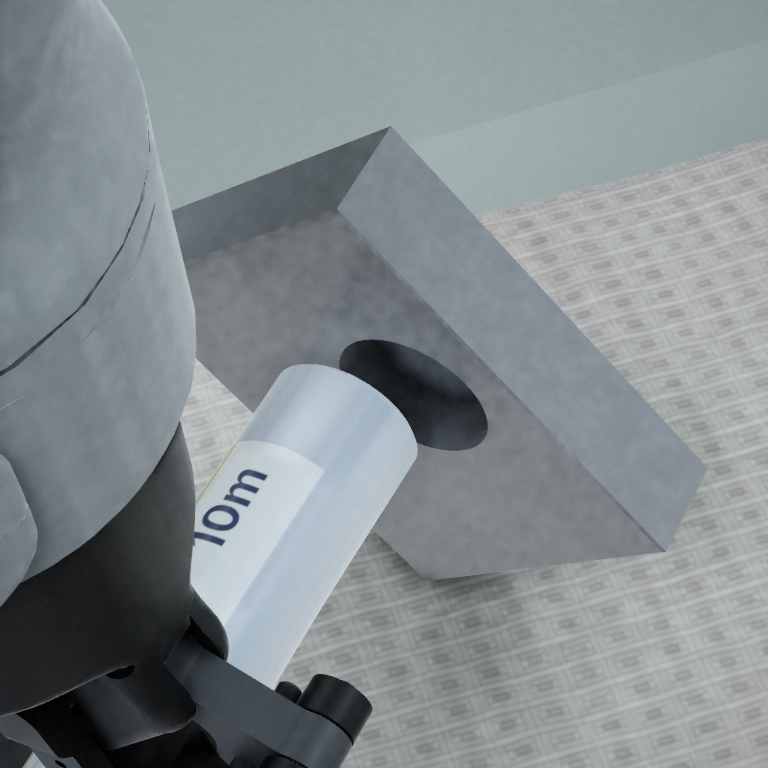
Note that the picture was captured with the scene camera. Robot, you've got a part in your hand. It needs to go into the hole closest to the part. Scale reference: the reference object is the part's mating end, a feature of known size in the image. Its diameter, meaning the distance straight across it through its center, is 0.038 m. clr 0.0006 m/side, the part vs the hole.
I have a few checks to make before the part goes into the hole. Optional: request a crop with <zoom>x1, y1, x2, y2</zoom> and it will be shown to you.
<zoom>190, 170, 580, 560</zoom>
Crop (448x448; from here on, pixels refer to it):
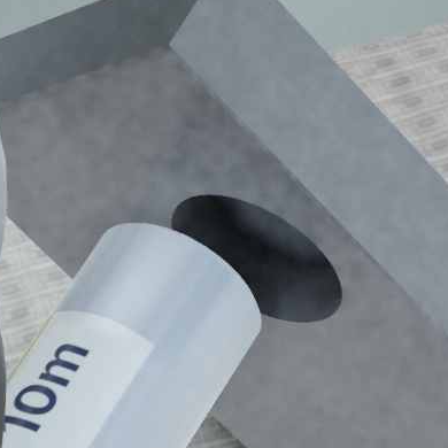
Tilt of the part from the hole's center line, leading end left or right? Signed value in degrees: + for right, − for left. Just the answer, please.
0.9
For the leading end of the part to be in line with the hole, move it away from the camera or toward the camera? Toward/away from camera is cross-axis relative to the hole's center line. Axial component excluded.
toward
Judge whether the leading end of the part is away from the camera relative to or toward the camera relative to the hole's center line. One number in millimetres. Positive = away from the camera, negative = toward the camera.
9.0
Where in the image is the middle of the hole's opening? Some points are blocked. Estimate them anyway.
[255, 259]
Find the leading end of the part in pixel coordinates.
[183, 280]
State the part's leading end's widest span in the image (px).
183 px
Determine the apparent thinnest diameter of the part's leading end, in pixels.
87 px
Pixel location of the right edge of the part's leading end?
[261, 329]
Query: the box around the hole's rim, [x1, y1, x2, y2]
[171, 194, 342, 322]
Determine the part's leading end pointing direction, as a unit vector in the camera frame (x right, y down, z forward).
[0.47, -0.74, 0.49]
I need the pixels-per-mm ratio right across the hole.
4.9
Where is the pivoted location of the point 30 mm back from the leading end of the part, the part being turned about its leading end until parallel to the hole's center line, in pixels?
[114, 392]
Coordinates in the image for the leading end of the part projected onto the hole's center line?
[238, 289]
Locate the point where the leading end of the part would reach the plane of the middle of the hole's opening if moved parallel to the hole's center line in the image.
[200, 251]
